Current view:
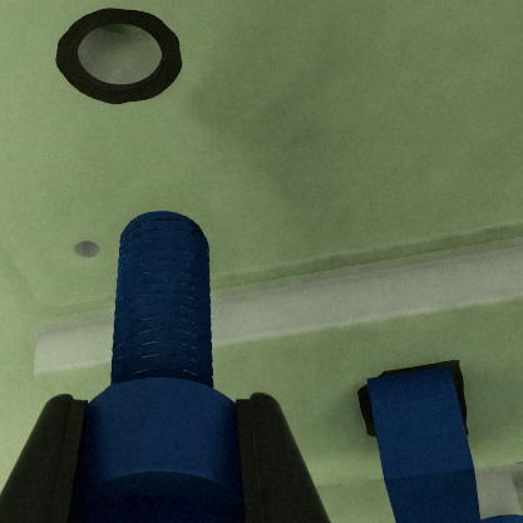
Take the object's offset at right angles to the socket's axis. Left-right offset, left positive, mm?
-4.7 mm
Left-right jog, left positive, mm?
4.7 mm
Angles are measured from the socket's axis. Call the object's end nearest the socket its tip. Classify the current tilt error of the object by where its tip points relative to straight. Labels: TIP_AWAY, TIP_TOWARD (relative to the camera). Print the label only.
TIP_AWAY
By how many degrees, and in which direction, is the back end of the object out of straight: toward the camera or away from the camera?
6°, toward the camera
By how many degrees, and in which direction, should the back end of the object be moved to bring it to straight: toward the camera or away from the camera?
6°, away from the camera
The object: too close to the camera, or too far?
Too far
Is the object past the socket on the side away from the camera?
Yes
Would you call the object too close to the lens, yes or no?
No
